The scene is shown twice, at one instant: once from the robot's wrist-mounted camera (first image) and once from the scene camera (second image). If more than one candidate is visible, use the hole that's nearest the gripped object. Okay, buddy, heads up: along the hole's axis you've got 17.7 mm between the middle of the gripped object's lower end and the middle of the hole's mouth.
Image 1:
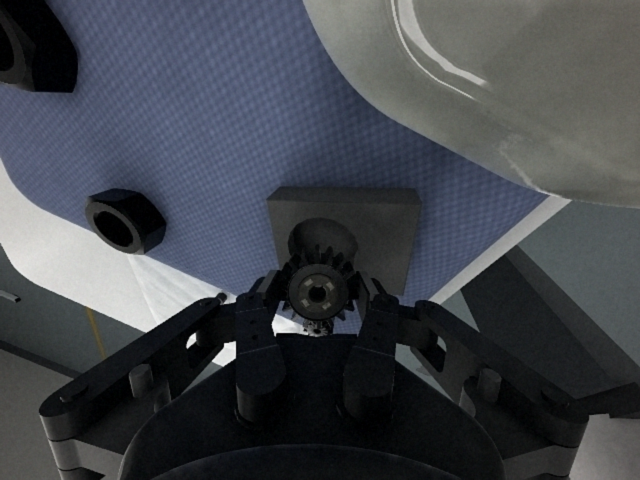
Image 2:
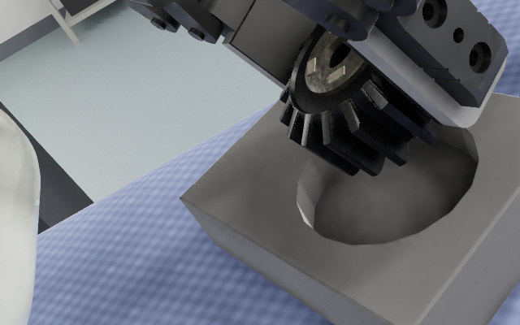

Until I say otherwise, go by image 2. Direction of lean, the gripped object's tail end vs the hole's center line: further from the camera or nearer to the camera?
nearer

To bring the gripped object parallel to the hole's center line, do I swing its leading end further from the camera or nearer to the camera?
nearer

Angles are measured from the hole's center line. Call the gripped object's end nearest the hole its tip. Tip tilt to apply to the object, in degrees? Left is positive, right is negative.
+23.7°

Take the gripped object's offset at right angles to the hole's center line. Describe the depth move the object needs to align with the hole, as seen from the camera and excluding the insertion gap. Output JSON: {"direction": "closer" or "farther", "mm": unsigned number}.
{"direction": "closer", "mm": 8.4}

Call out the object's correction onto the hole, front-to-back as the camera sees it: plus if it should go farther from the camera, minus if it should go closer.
-8.4 mm

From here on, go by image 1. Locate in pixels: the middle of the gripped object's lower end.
[318, 280]

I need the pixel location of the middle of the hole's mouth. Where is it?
[322, 249]

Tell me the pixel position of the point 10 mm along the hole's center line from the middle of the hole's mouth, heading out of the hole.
[319, 257]

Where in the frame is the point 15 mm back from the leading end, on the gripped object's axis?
[317, 289]

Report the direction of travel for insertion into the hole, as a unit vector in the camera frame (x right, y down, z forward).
[0.19, -0.53, 0.83]

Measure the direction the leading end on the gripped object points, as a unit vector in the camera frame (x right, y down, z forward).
[0.00, -0.19, 0.98]

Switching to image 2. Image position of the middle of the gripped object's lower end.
[392, 93]

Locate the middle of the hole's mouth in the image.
[381, 170]

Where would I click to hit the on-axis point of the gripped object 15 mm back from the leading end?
[356, 64]

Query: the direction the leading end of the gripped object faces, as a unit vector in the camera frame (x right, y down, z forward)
[0.75, 0.44, 0.50]

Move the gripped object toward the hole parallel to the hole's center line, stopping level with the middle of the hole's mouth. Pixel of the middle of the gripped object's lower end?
[410, 138]

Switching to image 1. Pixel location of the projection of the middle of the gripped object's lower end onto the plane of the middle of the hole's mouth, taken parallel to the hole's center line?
[322, 264]
